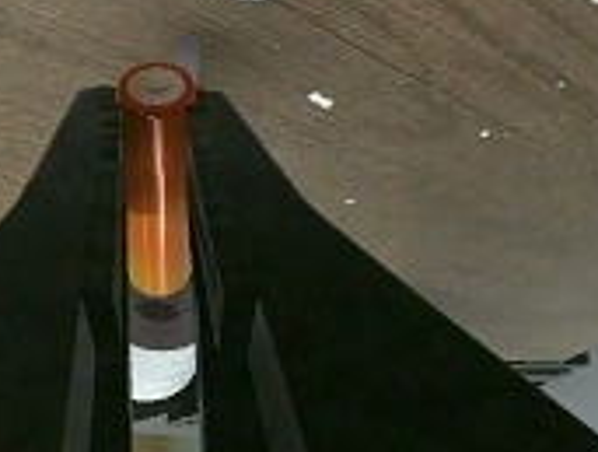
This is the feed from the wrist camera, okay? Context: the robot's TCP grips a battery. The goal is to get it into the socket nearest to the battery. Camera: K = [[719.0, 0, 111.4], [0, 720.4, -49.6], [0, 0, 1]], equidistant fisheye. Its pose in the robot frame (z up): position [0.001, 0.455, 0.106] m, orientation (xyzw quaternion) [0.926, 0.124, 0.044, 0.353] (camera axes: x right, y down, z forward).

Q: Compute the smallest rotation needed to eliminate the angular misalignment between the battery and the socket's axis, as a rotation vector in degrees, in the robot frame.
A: [10, 3, -4]
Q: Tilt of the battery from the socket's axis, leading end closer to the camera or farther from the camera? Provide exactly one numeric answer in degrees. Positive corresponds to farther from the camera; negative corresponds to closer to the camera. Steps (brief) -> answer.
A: If it were straight, the battery would be seen about 23° from end-on
It's seen about 33° from end-on
Its tail end leans 33 - 23 = 10° farther from the camera, so its leading end points closer to the camera
=> -10
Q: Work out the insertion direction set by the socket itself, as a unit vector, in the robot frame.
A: [0.24, -0.97, 0.00]
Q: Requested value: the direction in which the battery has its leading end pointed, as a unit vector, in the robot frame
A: [0.31, -0.93, 0.19]
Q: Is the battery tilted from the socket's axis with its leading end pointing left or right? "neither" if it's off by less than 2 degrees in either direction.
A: Right
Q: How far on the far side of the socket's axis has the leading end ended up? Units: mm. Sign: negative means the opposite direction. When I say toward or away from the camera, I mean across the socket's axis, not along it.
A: 1.8
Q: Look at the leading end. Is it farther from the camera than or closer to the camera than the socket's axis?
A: Farther
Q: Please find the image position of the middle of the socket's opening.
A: [160, 290]
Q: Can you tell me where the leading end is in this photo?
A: [159, 273]
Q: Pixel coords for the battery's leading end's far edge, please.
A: [164, 249]
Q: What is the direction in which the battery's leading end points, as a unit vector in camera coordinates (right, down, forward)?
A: [0.05, 0.86, 0.51]
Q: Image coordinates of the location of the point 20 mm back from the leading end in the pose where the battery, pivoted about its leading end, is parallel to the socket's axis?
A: [169, 221]
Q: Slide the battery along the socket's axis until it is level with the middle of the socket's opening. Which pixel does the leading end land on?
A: [157, 280]
